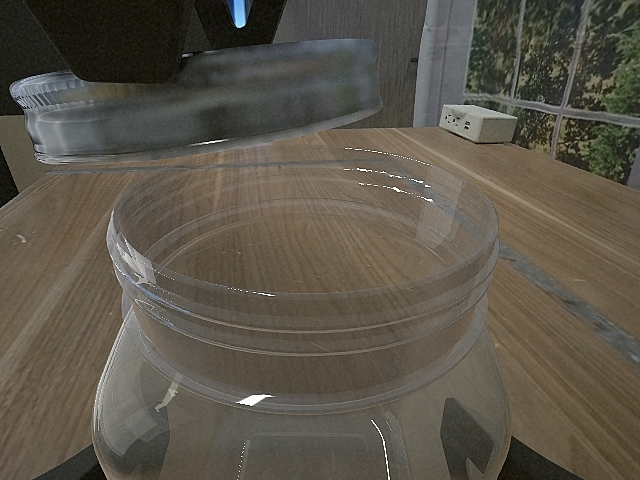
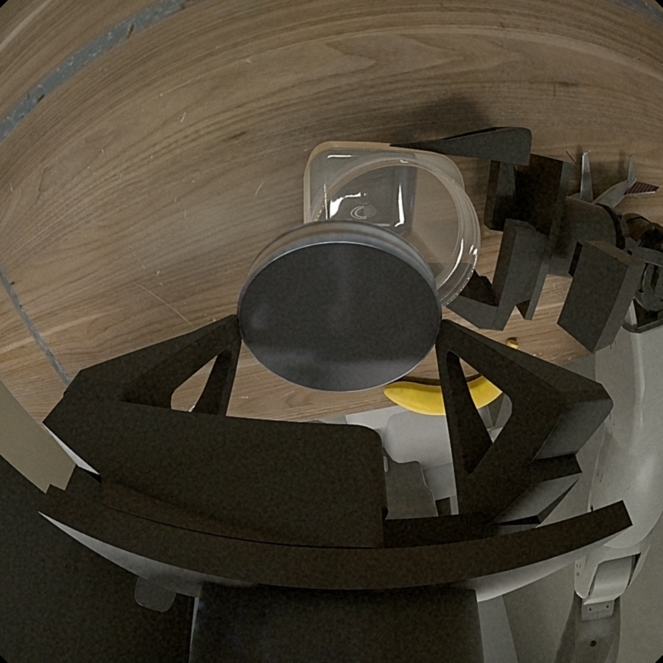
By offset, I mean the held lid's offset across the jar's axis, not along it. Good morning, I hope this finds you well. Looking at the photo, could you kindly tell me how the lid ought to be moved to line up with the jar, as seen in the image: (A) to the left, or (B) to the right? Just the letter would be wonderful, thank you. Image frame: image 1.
B
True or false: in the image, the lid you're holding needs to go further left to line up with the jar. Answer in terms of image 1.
False
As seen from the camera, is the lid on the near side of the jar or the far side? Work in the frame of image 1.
far
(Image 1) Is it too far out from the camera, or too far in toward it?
Too far out from the camera, 29.6 mm.
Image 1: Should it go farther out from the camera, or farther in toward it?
Farther in toward the camera, 29.6 mm.
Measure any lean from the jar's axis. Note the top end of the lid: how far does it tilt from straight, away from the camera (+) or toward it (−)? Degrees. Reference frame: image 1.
5°
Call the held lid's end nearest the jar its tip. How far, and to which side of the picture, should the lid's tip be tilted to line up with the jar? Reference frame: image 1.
7° to the left
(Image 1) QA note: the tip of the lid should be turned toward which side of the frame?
Left
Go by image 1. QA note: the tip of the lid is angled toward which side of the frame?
Right
